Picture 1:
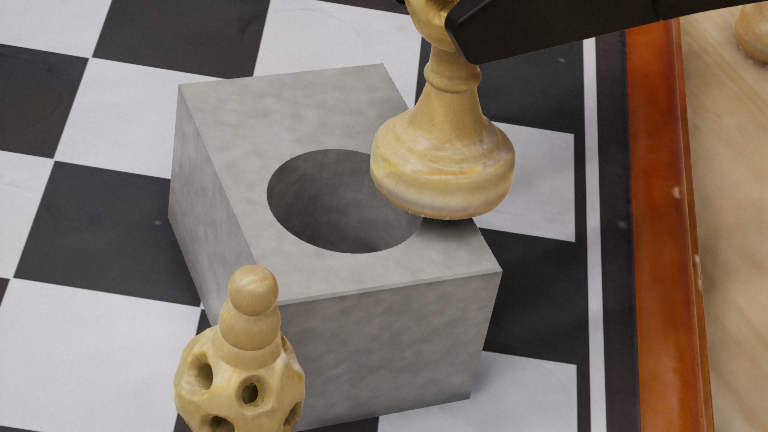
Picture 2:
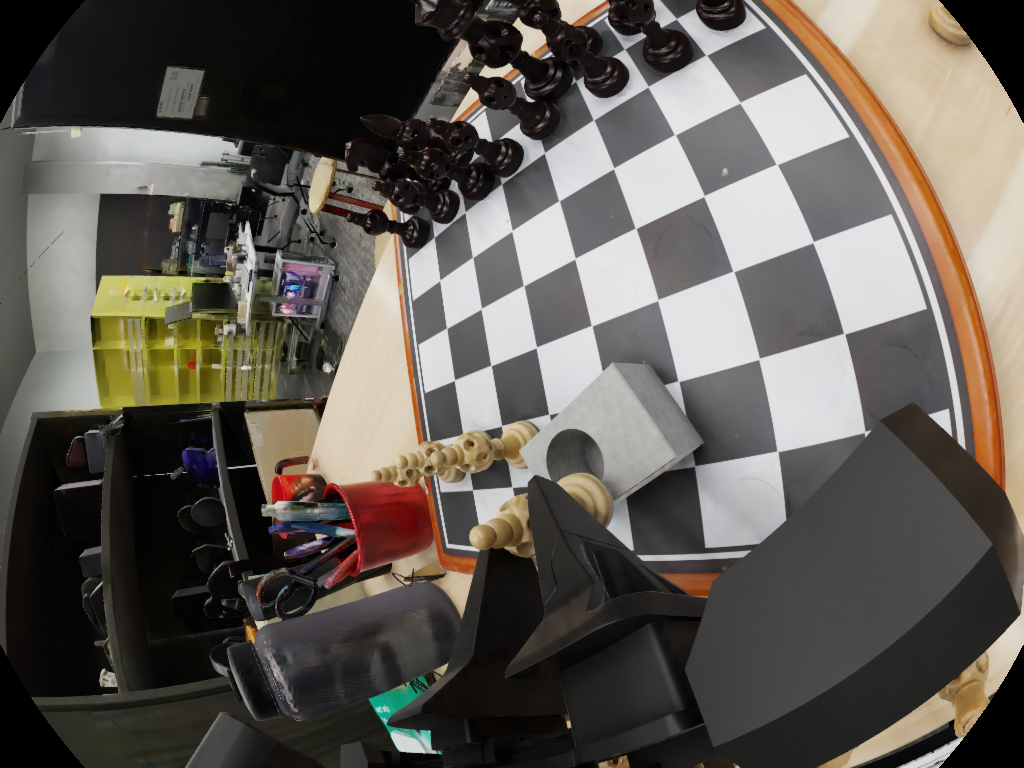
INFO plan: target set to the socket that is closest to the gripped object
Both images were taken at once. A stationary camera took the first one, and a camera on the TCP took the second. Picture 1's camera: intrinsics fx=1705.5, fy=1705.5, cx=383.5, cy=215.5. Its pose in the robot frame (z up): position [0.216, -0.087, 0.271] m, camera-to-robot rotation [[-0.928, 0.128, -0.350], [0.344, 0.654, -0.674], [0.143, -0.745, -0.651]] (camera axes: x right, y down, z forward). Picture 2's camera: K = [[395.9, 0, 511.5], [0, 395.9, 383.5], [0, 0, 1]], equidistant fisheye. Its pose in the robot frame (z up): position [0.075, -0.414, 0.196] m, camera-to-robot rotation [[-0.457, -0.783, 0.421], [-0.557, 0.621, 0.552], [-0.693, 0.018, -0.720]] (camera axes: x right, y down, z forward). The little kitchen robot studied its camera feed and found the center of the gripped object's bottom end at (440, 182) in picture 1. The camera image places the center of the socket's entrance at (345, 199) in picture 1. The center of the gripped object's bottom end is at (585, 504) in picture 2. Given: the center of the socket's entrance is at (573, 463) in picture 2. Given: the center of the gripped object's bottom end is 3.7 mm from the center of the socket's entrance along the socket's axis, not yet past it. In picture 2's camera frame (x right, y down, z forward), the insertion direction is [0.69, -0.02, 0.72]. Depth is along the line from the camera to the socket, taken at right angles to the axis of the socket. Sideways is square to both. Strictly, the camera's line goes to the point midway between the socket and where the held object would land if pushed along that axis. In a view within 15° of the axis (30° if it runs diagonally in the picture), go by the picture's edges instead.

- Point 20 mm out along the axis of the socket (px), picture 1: (359, 118)
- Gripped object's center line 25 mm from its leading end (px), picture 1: (453, 70)
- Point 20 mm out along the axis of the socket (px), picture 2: (544, 472)
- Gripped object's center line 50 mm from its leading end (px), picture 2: (512, 531)
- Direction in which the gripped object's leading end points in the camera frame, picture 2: [0.62, 0.08, 0.78]
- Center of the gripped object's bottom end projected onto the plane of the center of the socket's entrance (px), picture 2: (590, 502)
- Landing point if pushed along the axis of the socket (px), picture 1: (437, 197)
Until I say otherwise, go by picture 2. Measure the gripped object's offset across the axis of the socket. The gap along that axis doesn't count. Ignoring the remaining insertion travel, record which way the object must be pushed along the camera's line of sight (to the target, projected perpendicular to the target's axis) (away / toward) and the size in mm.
Away, 1.2 mm
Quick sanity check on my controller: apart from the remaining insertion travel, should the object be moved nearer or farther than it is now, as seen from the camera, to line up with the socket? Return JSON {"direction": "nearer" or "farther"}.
{"direction": "farther"}
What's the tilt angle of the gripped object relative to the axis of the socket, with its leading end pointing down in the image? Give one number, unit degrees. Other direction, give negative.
2
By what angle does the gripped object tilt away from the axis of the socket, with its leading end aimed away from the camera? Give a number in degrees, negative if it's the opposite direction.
8
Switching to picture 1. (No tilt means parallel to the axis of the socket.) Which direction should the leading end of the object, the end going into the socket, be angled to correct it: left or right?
left
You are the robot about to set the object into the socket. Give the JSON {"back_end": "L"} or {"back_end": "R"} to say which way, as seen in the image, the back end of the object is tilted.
{"back_end": "L"}
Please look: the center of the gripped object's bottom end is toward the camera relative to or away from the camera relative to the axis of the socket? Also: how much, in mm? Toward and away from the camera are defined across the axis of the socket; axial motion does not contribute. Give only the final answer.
Away, 6.0 mm
